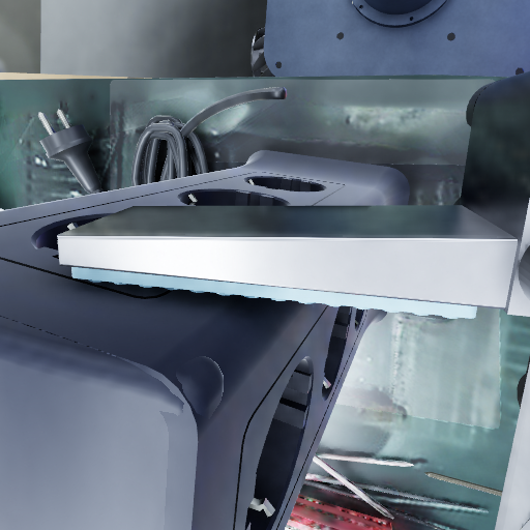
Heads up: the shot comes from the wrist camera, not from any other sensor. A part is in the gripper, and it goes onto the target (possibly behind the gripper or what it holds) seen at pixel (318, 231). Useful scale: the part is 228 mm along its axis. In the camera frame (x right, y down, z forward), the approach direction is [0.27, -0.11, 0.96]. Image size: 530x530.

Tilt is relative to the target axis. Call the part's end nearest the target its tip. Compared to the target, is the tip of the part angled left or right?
Right.

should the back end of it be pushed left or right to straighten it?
right

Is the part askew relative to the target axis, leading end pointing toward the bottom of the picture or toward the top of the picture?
up

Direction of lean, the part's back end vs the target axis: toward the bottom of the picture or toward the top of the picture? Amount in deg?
down, 4 degrees

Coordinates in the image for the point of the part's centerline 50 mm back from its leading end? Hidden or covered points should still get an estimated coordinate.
(289, 257)

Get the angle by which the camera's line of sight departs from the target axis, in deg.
14 degrees

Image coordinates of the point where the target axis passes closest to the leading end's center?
(313, 235)

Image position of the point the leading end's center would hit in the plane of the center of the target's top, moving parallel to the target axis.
(320, 232)

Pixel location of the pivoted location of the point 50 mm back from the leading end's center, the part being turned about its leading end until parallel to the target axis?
(294, 251)
